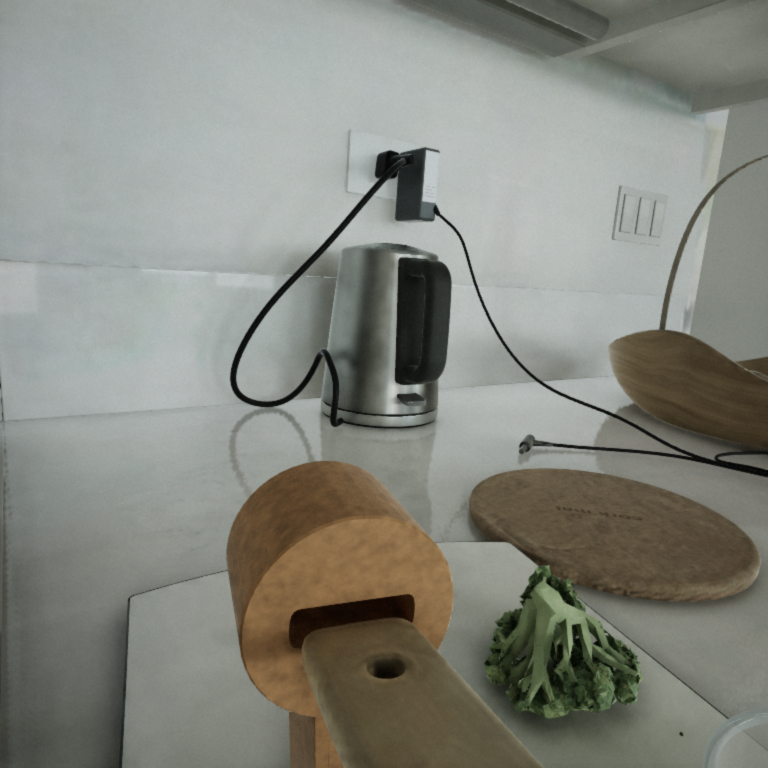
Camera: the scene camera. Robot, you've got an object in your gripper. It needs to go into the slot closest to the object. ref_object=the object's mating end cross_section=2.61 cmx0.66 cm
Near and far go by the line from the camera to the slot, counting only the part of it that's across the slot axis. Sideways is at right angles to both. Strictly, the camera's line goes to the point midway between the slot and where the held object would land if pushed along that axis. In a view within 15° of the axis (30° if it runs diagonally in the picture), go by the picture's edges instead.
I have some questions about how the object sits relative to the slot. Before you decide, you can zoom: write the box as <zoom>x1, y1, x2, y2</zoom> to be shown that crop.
<zoom>190, 488, 470, 768</zoom>
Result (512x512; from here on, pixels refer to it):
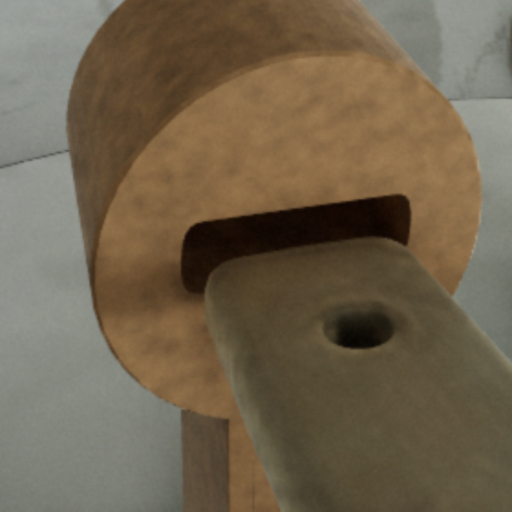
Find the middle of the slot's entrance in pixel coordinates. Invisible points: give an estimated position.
[300, 242]
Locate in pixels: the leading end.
[298, 266]
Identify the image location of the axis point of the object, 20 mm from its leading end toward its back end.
[357, 357]
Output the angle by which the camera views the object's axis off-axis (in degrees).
32
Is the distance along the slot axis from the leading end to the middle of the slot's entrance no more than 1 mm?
Yes
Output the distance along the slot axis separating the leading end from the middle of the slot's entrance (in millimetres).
1
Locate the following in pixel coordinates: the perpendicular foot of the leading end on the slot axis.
[301, 246]
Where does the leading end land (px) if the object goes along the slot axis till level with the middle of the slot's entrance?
[297, 263]
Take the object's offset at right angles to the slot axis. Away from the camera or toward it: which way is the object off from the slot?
away
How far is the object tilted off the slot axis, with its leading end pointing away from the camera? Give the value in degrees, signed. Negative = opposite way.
8
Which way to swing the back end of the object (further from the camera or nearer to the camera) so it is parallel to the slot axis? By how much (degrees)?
8 deg further
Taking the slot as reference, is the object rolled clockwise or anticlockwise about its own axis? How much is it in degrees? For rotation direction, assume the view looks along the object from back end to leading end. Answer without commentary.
0 deg
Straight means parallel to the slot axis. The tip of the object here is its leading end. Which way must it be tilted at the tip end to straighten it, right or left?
right
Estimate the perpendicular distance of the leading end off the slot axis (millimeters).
3
